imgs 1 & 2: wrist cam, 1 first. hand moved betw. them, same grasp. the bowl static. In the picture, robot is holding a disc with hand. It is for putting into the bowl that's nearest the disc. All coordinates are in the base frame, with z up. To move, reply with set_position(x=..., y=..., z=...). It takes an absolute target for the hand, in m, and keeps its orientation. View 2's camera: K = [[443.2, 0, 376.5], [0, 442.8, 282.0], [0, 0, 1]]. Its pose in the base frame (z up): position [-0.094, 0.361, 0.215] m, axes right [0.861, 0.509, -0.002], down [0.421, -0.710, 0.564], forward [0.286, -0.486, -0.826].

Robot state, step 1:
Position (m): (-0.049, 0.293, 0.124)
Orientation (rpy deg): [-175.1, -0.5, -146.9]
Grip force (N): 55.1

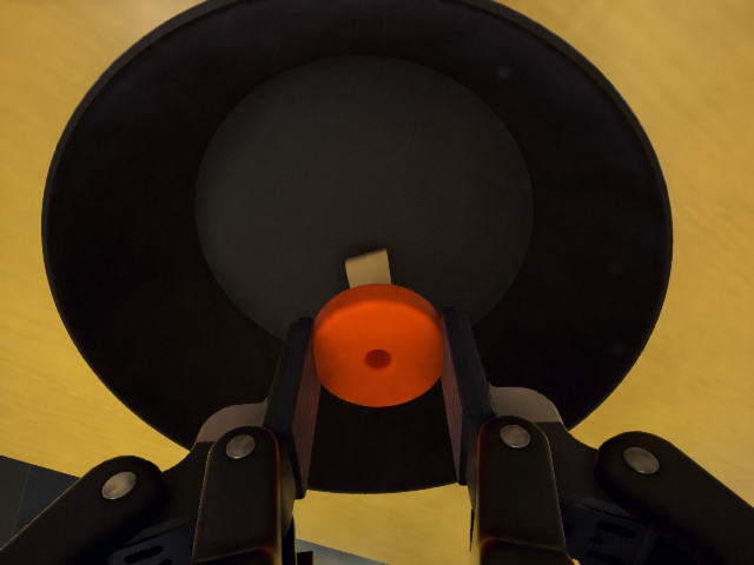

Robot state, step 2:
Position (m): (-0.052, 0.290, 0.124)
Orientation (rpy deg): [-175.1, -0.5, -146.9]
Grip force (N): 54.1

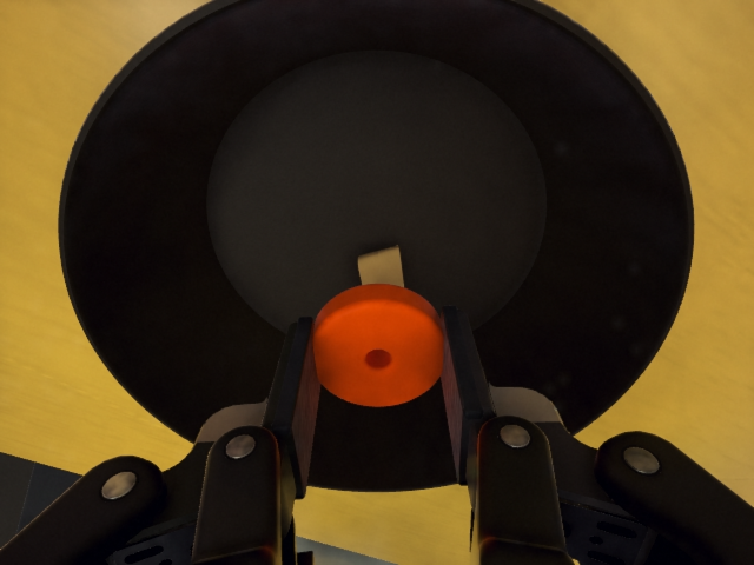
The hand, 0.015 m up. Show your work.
Now at (-0.052, 0.290, 0.124)
Move by (0.000, 0.000, 0.015)
x: -0.052 + 0.000 = -0.052
y: 0.290 + 0.000 = 0.290
z: 0.124 + 0.015 = 0.139
Final answer: set_position(x=-0.052, y=0.290, z=0.139)
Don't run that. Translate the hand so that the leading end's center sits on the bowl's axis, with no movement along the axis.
set_position(x=-0.053, y=0.290, z=0.124)
